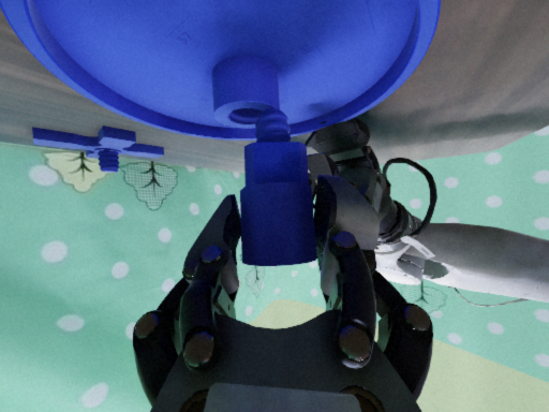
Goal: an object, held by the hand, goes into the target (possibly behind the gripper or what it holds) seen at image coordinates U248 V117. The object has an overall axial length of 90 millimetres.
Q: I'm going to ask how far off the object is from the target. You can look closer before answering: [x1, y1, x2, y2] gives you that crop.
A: [200, 80, 400, 280]
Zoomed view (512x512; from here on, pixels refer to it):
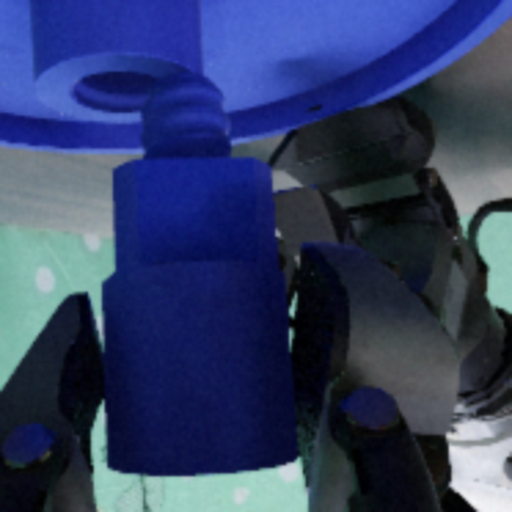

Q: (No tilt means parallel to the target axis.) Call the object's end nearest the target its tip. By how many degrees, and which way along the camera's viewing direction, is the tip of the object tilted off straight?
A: 9.3° away from the camera

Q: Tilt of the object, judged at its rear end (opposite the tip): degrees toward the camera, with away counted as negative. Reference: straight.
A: 9.3°

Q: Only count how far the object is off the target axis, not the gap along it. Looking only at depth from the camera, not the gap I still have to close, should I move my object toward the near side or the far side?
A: Toward the far side.

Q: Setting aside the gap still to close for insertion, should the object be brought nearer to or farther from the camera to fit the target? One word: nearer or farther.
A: farther

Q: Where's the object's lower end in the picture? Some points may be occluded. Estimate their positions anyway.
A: x=183, y=90

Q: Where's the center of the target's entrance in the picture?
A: x=122, y=94

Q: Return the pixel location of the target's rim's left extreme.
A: x=72, y=95

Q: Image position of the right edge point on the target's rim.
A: x=171, y=93

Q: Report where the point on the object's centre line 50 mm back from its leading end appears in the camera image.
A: x=193, y=286

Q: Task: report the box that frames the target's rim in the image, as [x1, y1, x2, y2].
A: [72, 72, 171, 112]

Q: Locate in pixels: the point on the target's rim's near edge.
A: x=118, y=72

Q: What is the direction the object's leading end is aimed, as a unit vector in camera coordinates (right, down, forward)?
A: [-0.05, -0.99, 0.13]

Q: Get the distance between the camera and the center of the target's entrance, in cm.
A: 15.1 cm

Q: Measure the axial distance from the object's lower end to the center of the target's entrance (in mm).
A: 2 mm

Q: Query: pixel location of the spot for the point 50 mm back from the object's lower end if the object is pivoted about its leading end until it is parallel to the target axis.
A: x=192, y=290

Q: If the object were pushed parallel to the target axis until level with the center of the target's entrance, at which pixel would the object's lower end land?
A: x=182, y=82
